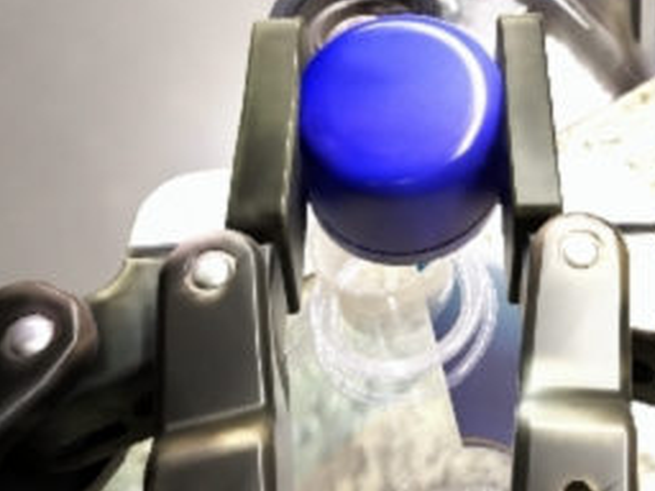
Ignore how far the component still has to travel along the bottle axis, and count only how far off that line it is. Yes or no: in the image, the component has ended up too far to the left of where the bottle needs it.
No

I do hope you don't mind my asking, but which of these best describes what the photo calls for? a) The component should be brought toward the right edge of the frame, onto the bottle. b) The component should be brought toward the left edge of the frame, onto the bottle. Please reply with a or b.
b

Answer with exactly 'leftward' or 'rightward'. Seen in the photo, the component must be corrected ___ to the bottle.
leftward

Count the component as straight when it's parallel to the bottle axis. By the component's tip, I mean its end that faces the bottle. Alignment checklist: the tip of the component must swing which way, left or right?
right

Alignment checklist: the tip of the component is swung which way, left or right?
left

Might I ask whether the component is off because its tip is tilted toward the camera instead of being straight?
No

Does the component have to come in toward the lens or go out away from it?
out

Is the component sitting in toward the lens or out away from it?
in
